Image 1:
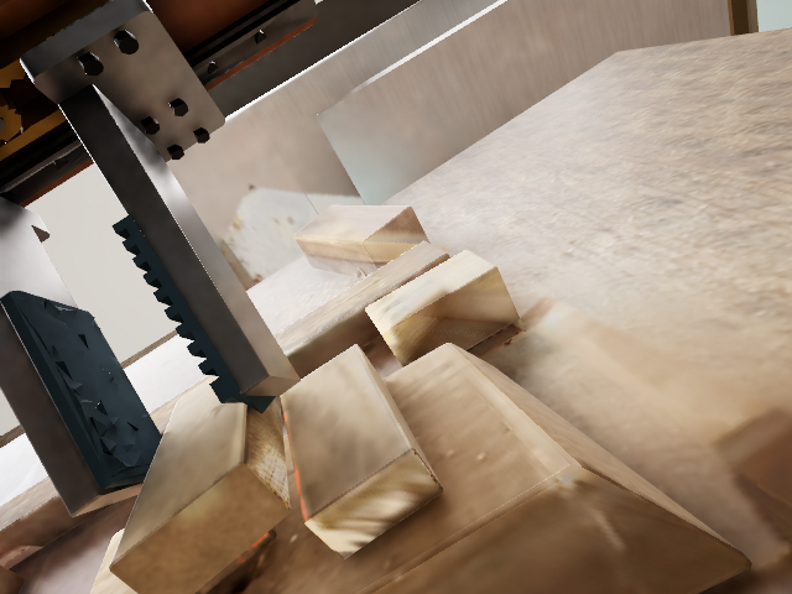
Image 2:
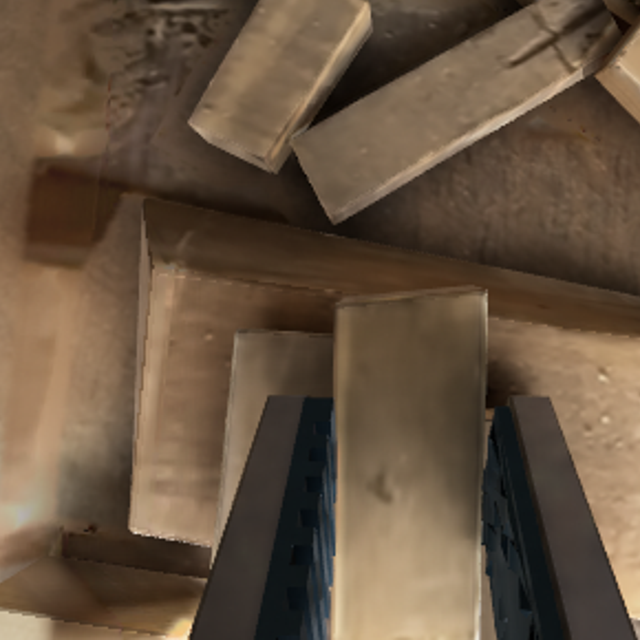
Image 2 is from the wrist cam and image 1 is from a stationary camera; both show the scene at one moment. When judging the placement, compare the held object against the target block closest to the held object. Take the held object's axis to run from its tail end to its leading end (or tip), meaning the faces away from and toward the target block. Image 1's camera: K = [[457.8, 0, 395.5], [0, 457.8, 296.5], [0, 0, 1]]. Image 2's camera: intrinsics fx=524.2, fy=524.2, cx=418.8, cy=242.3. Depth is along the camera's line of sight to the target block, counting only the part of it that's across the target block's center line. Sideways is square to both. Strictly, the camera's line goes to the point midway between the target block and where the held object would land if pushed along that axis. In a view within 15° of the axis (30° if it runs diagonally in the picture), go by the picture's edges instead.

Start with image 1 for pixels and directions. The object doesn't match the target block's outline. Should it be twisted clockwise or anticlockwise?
clockwise
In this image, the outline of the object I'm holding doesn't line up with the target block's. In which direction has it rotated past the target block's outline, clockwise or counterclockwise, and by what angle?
Counterclockwise, 2°.
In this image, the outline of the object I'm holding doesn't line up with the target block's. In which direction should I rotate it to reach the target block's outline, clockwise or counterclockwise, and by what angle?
Clockwise, 2°.
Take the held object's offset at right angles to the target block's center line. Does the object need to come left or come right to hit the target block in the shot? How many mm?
Right, 21 mm
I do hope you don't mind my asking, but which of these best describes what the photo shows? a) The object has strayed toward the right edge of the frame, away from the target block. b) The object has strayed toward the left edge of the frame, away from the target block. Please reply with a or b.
b
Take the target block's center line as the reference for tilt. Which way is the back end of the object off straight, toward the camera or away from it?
Away from the camera, by 9°.
